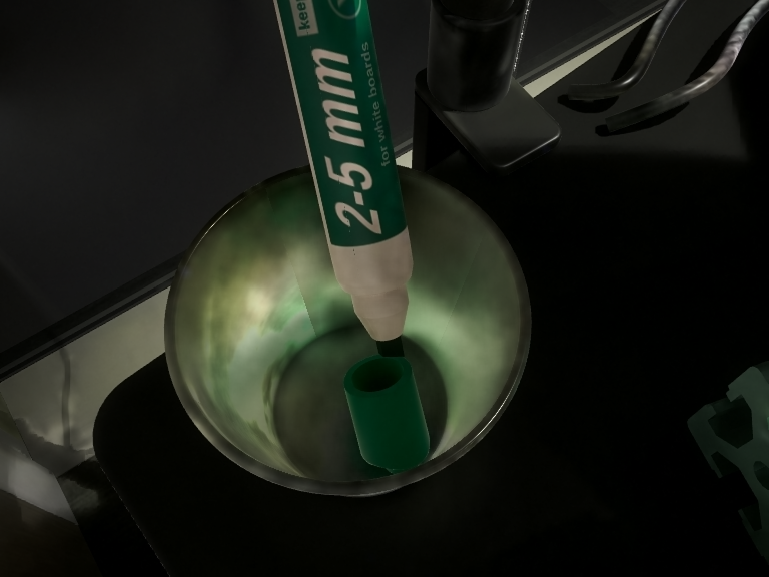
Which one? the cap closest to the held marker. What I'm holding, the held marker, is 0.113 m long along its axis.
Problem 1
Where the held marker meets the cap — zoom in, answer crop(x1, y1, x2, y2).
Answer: crop(300, 220, 500, 420)
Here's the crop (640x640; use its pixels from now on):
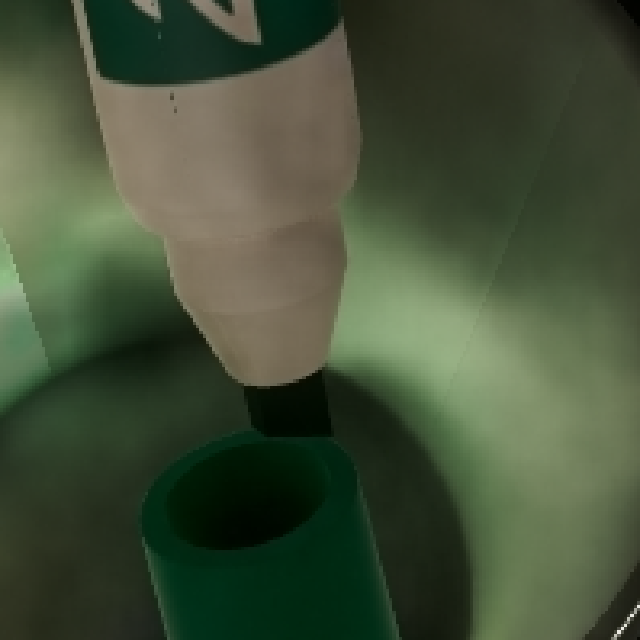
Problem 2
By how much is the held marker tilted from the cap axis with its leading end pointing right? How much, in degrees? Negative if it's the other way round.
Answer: -3.4
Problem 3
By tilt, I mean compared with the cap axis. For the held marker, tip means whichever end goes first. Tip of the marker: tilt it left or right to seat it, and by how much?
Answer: Right by 3.4°
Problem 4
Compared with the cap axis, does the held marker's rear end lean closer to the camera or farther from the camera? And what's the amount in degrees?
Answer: Farther, 5.7°
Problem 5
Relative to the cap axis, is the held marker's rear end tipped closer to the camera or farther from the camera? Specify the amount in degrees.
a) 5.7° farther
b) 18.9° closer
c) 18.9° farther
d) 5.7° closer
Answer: a
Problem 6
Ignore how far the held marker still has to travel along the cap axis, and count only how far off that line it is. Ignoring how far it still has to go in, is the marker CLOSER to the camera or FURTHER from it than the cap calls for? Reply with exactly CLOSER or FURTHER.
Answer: CLOSER
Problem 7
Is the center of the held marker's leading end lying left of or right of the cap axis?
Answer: Right
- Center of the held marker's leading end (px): [302, 439]
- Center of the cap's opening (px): [247, 494]
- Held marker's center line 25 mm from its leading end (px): [238, 113]
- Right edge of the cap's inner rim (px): [329, 470]
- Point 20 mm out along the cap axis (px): [181, 265]
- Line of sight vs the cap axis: 54.0°
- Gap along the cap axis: 0.0056 m
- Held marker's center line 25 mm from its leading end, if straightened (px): [220, 133]
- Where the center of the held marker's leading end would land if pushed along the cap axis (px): [319, 501]
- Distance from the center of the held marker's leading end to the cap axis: 0.0059 m
